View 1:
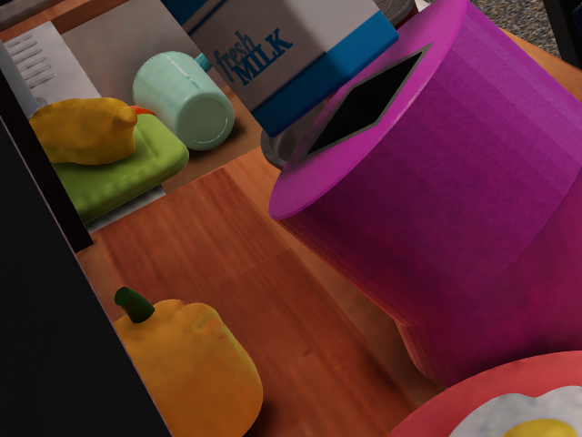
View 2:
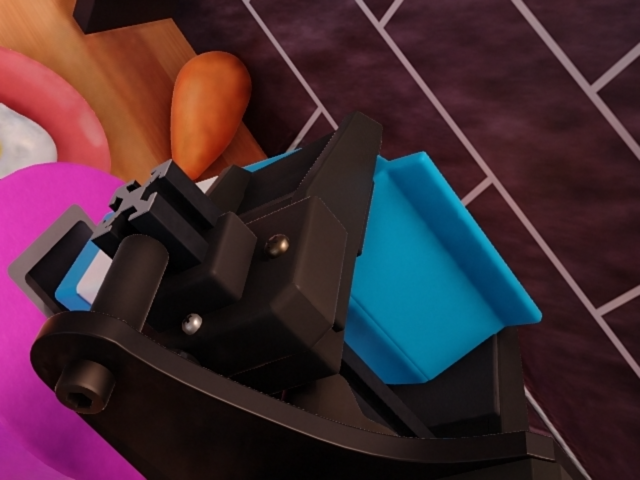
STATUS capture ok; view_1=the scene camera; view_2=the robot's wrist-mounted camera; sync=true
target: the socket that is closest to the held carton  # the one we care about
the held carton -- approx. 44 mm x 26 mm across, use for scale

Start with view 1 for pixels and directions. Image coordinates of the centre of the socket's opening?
(362, 104)
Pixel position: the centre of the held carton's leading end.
(335, 90)
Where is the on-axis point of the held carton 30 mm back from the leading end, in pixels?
(269, 7)
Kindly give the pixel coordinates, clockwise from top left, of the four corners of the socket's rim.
(351, 89), (424, 50), (375, 122), (305, 155)
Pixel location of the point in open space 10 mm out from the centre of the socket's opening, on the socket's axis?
(337, 82)
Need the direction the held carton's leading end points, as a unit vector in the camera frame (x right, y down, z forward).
[0.62, 0.78, 0.07]
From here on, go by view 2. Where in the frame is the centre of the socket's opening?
(113, 315)
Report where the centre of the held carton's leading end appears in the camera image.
(144, 308)
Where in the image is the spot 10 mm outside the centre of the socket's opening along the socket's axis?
(141, 302)
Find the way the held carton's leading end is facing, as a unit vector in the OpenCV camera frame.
[-0.76, 0.17, 0.63]
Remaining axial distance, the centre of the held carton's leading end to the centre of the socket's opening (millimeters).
8.5 mm
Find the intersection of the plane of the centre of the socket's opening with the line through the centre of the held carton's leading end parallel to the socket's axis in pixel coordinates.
(121, 319)
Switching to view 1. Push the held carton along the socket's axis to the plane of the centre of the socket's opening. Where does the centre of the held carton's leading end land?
(357, 109)
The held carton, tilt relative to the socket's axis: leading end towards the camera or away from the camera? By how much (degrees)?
towards, 10 degrees
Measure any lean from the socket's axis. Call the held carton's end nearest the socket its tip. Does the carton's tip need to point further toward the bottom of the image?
No
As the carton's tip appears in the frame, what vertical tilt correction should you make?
Tip tilted up
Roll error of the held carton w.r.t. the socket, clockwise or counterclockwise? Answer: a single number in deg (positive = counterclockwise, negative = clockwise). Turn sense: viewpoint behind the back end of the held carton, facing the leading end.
+13
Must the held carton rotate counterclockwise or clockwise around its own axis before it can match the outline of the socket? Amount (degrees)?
clockwise, 13 degrees
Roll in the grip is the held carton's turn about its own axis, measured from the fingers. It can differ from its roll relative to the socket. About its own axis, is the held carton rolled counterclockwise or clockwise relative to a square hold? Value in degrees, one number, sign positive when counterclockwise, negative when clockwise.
+1
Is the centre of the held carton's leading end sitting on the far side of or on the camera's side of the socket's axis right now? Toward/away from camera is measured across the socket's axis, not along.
far side
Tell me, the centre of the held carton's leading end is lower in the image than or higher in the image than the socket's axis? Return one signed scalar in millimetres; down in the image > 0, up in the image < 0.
+2.0
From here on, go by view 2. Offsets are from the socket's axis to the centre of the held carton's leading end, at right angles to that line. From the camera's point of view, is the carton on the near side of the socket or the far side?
The far side.
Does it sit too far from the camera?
Yes.
